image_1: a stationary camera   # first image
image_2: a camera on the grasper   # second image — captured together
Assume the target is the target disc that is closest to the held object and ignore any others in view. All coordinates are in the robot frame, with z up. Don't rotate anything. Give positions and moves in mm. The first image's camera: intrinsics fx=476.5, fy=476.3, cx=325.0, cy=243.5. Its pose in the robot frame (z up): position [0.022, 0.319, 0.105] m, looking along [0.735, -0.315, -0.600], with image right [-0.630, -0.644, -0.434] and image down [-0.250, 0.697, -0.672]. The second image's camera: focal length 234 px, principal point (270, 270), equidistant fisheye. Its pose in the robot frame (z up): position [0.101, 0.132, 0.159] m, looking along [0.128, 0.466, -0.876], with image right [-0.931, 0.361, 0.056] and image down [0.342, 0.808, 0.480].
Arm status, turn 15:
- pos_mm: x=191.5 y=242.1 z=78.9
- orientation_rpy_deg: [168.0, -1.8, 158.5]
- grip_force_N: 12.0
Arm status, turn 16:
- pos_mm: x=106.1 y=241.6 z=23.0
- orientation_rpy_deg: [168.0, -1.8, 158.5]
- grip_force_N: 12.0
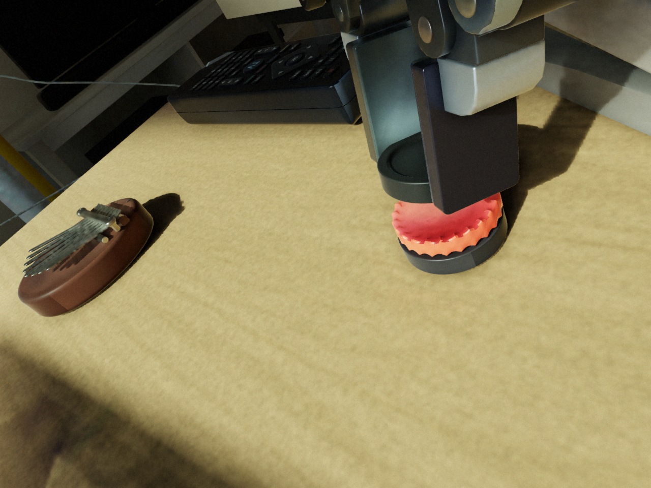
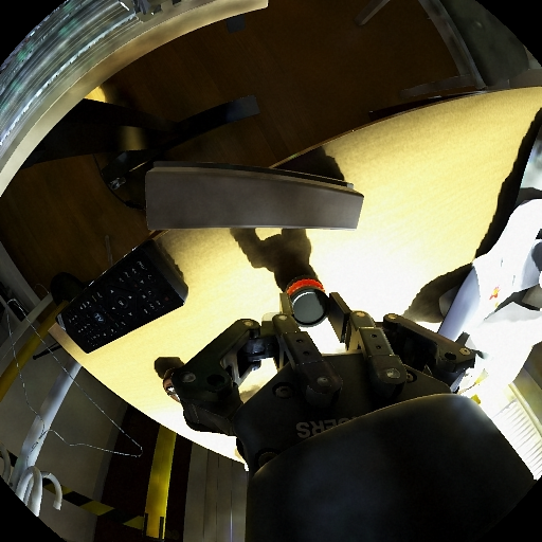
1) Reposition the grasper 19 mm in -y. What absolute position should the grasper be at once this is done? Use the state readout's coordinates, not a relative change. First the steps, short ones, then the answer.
Now at x=106.1 y=241.6 z=23.0
Move by x=0.0 y=-19.0 z=0.0
x: 106.1 + 0.0 = 106.1
y: 241.6 - 19.0 = 222.6
z: 23.0 + 0.0 = 23.0
Answer: x=106.1 y=222.6 z=23.0
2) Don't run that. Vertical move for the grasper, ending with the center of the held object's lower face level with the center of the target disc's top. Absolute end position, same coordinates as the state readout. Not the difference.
x=106.1 y=241.6 z=13.6
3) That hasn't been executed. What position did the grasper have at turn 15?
x=191.5 y=242.1 z=78.9
